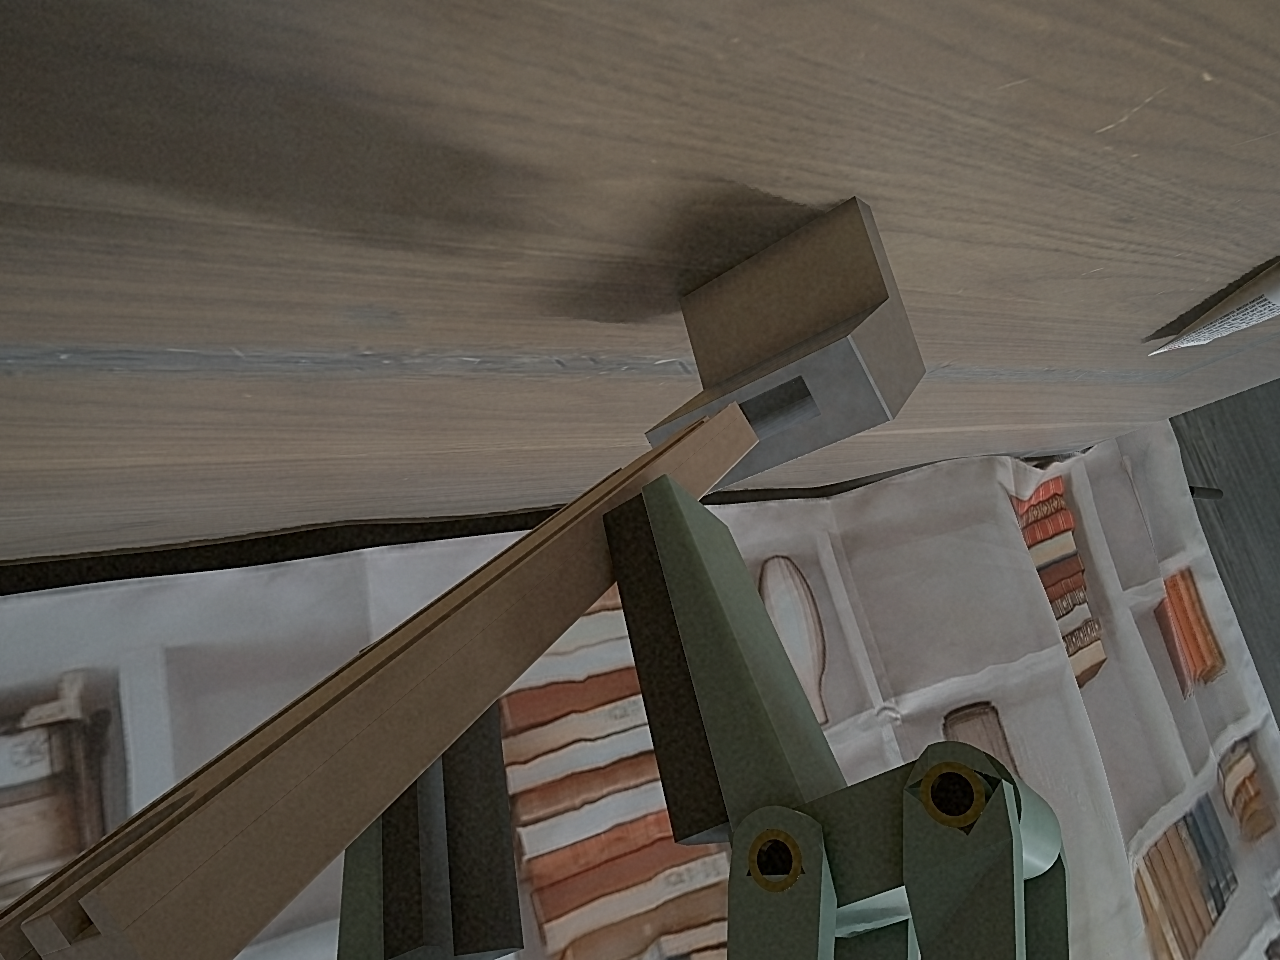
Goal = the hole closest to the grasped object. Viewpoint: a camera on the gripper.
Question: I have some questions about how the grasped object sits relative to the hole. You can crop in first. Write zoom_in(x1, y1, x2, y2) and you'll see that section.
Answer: zoom_in(300, 110, 1060, 870)
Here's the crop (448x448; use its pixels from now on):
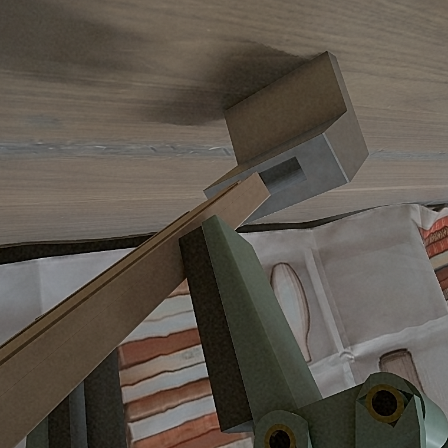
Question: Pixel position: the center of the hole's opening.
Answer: [264, 184]
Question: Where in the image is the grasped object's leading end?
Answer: [239, 193]
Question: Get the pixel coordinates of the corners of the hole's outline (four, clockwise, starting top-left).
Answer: [226, 188], [295, 156], [307, 179], [237, 209]
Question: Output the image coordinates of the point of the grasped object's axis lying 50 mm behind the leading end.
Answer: [190, 233]
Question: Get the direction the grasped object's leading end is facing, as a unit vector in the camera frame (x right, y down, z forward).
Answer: [0.41, -0.32, 0.86]
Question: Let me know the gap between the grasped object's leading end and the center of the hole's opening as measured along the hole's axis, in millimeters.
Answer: 20.0 mm
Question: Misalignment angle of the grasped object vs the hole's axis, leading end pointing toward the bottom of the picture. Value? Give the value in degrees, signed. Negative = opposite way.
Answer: +5
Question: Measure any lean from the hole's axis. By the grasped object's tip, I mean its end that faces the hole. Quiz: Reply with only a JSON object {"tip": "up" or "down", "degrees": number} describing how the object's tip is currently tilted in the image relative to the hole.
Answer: {"tip": "down", "degrees": 5}
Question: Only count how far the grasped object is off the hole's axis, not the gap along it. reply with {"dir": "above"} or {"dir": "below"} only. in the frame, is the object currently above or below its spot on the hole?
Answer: {"dir": "above"}
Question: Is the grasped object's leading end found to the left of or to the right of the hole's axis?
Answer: left
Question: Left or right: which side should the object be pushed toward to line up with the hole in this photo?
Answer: right
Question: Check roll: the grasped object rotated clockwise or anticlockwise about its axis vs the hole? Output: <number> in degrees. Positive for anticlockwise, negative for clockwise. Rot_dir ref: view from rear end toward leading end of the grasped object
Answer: +4
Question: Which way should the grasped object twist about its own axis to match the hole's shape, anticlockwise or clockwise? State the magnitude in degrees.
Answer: clockwise, 4°
